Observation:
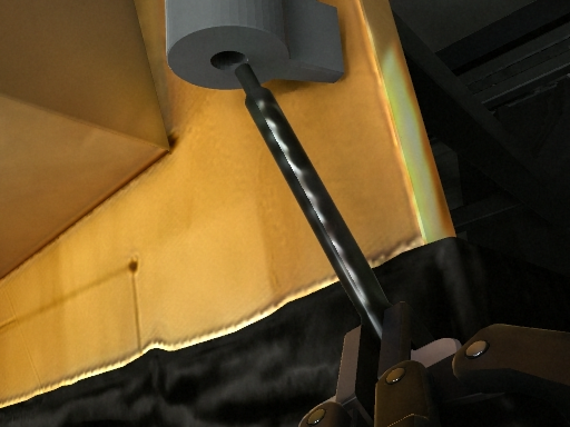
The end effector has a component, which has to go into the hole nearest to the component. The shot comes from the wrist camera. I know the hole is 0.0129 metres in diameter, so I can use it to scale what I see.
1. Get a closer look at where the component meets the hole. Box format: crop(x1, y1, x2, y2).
crop(190, 0, 340, 150)
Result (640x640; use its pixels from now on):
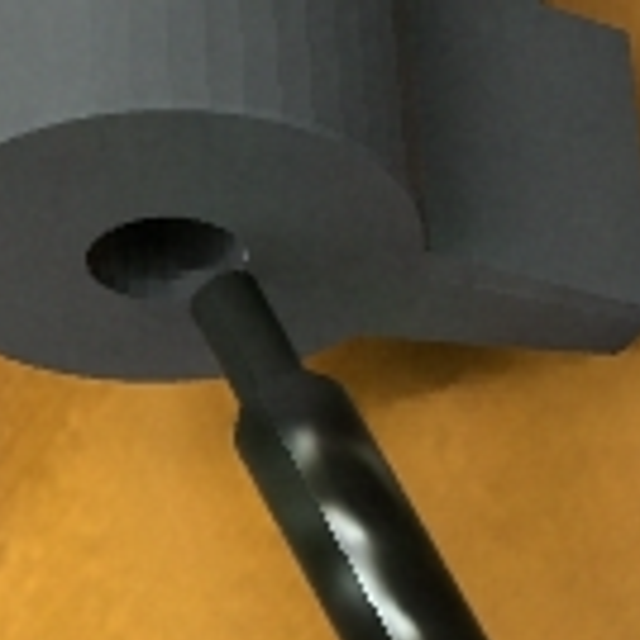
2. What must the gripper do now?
Swing the component's back end 21° to the left and 8° away from the viewer, pivoting on its leading end. Shift the component 4 mm to the left. Then push it straight in.
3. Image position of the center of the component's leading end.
(223, 296)
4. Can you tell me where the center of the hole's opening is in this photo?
(166, 260)
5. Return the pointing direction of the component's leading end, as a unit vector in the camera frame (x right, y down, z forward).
[-0.44, -0.83, 0.34]
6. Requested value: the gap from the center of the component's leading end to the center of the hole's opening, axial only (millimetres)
4 mm
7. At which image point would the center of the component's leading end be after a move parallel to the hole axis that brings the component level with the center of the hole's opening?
(220, 256)
